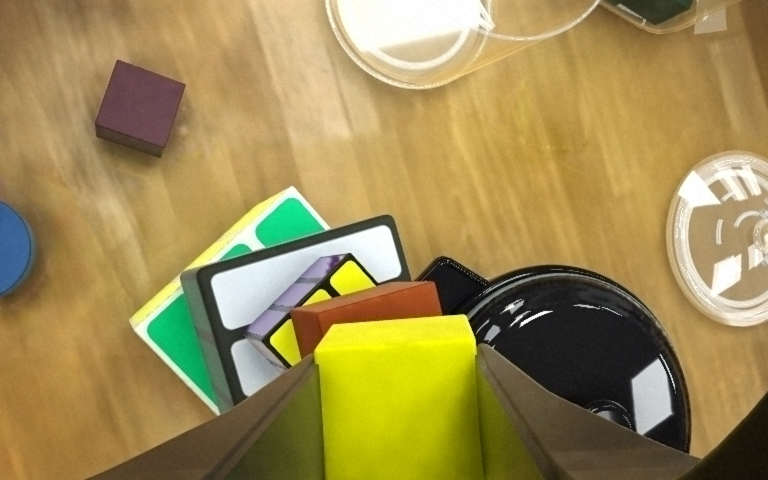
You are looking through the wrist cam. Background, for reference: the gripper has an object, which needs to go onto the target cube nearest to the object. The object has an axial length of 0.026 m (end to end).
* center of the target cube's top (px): (392, 359)
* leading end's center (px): (404, 385)
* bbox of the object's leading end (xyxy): [331, 313, 476, 456]
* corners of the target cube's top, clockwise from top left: (316, 312), (435, 279), (465, 402), (347, 442)
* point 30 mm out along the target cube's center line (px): (454, 375)
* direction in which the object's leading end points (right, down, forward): [0.05, -0.05, 1.00]
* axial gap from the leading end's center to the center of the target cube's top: 7 mm
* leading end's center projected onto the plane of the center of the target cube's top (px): (391, 381)
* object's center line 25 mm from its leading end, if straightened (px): (458, 404)
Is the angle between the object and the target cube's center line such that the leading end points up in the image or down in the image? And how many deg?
up, 12.2 degrees
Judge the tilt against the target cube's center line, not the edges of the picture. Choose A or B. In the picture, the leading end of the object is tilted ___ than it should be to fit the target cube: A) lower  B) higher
B
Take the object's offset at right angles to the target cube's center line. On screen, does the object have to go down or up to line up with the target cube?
Up
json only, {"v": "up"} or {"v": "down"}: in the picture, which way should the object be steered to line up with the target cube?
{"v": "up"}
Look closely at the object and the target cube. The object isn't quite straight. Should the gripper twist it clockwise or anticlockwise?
anticlockwise
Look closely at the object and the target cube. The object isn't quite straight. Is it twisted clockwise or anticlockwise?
clockwise
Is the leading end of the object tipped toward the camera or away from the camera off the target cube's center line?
away
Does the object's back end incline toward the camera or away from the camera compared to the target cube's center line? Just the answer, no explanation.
toward
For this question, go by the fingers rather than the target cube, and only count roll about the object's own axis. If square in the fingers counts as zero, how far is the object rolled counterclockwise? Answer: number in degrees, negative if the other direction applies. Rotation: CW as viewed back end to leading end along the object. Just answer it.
+1.3
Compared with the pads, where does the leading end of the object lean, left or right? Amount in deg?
left, 0.1 degrees
